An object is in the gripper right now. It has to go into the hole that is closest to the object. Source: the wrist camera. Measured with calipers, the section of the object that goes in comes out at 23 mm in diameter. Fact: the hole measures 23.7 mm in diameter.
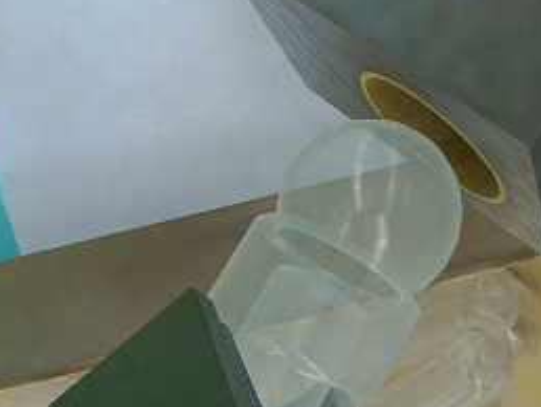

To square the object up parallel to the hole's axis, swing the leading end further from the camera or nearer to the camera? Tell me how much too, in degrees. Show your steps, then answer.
If it were straight, the object would be seen about 77° from end-on
It's seen about 67° from end-on
Its tail end leans 77 - 67 = 10° nearer to the camera, so its leading end points further from the camera
Final answer: Nearer, 10°
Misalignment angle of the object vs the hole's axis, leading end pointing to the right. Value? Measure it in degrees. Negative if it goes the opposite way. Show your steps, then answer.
Leading end at [413, 138]
30 mm back along its center line: [296, 338]
If it were straight, that would be at [259, 311]
The difference has a component of 45.0 px to the right
At about 8.14 px/mm, that's 45.0 / 8.14 = 5.5 mm
Its tail end leans asin(5.5 / 30) = 11° that way, so its leading end points to the left
Final answer: -11
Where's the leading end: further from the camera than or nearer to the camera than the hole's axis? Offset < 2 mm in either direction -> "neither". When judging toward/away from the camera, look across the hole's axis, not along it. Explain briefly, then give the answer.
Leading end at [413, 138], hole at [431, 139]
Gap along the axis ≈ 2.2 mm
Pushed straight in, it lands at [424, 126]
Its miss has a component of 5.5 px nearer to the camera
Scale that way ≈ 1.8 px/mm
Offset = 5.5 / 1.8 = 3.1 mm
Final answer: Nearer
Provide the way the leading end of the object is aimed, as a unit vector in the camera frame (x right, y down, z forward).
[0.46, -0.80, 0.37]
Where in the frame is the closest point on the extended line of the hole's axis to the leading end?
[420, 151]
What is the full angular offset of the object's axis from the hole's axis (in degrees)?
15°
